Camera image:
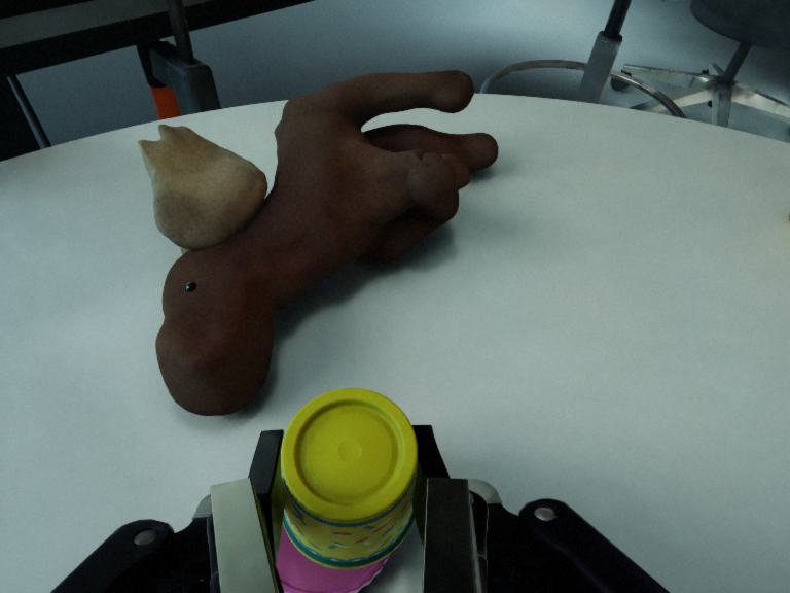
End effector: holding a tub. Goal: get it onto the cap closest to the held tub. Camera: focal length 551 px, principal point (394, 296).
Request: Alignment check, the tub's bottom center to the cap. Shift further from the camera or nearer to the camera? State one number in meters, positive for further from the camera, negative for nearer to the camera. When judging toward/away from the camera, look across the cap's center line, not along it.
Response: -0.002
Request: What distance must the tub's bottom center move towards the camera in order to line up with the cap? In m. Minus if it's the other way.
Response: +0.002
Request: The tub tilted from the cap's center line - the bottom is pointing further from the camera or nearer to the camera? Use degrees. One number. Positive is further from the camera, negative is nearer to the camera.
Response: +6.6
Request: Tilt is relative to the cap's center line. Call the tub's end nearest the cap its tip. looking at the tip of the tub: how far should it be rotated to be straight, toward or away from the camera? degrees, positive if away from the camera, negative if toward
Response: -6.6°
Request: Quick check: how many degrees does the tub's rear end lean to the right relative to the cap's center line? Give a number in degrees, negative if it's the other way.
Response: -0.7
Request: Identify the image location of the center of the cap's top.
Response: (324, 519)
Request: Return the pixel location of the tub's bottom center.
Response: (349, 495)
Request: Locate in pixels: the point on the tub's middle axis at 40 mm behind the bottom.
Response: (350, 457)
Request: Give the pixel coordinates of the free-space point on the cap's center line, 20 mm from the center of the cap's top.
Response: (323, 498)
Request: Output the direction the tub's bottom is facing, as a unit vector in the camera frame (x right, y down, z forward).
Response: [-0.07, 0.56, 0.82]
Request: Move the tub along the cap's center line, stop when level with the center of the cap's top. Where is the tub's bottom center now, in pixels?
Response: (349, 512)
